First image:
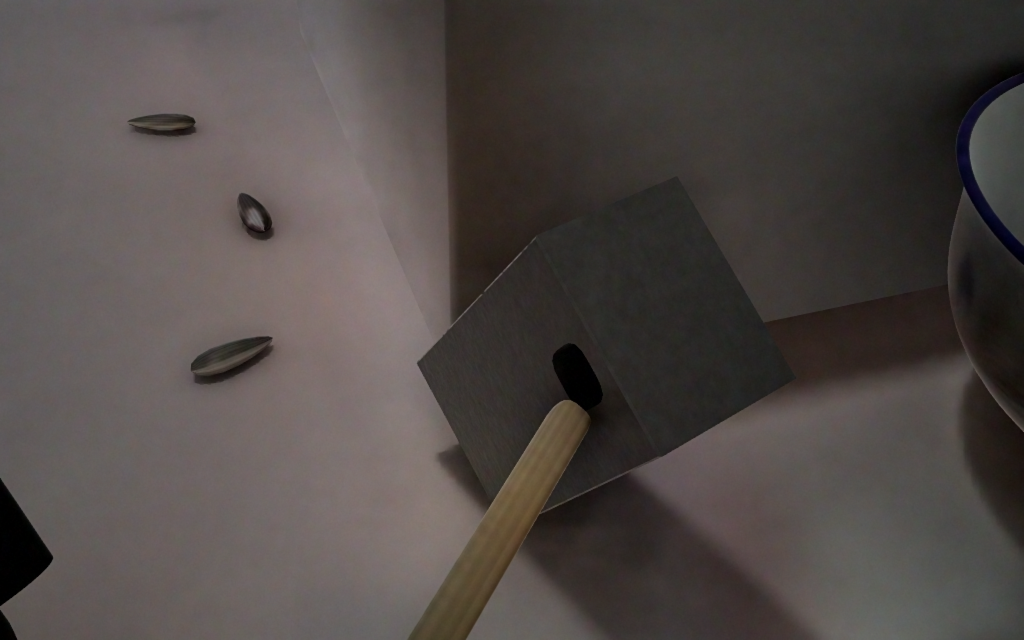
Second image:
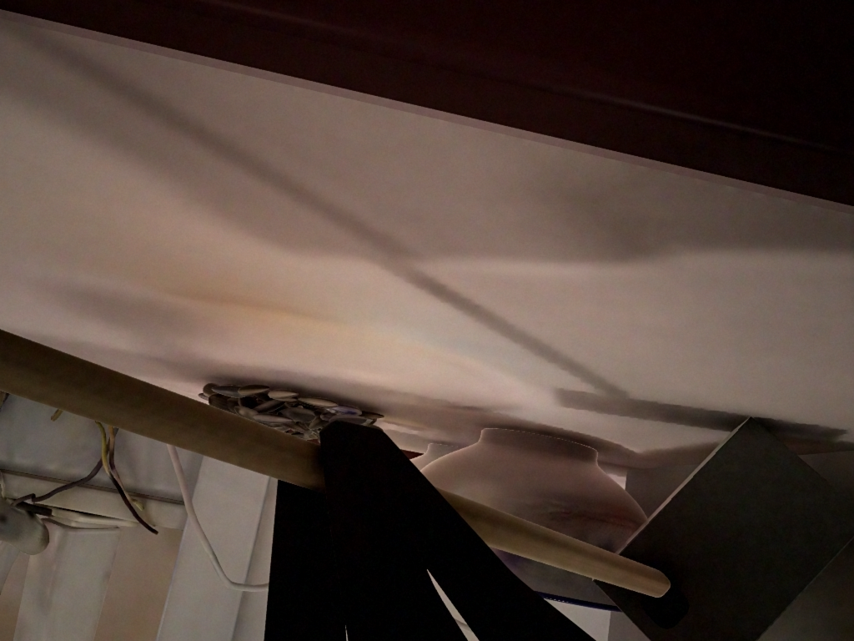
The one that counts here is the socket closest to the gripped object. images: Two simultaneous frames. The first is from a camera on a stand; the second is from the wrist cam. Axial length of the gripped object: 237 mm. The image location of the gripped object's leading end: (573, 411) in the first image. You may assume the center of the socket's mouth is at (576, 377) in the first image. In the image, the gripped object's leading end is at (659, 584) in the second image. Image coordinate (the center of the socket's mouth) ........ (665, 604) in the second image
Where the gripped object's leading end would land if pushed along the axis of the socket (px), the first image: (583, 406)
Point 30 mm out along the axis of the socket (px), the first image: (434, 450)
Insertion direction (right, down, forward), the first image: [0.80, -0.37, 0.48]
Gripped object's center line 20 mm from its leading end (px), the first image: (524, 493)
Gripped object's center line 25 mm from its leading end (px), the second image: (624, 572)

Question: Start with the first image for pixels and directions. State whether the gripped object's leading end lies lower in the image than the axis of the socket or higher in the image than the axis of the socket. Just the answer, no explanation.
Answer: Lower

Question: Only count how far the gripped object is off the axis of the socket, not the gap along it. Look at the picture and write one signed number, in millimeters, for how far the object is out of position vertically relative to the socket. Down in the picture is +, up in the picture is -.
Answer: +5.1 mm
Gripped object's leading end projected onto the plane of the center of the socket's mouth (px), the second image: (658, 584)
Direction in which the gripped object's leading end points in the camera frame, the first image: [0.44, -0.62, 0.65]

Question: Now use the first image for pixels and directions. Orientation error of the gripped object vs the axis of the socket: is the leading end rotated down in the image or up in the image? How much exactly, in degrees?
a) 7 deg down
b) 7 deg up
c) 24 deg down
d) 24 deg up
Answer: d

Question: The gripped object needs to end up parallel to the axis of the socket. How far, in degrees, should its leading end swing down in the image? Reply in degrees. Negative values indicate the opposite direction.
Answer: 24

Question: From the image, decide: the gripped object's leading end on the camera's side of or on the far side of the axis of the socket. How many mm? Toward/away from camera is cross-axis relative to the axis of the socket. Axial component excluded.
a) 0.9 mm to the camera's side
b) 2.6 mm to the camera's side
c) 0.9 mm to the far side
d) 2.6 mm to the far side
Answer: d

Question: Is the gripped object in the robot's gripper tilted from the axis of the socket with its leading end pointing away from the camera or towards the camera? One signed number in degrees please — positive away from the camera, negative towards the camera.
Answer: 14

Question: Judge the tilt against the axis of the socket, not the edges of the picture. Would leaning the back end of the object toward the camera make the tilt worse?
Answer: Yes
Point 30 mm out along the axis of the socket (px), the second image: (676, 612)

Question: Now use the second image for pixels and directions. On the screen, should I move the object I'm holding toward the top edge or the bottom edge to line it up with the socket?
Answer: bottom
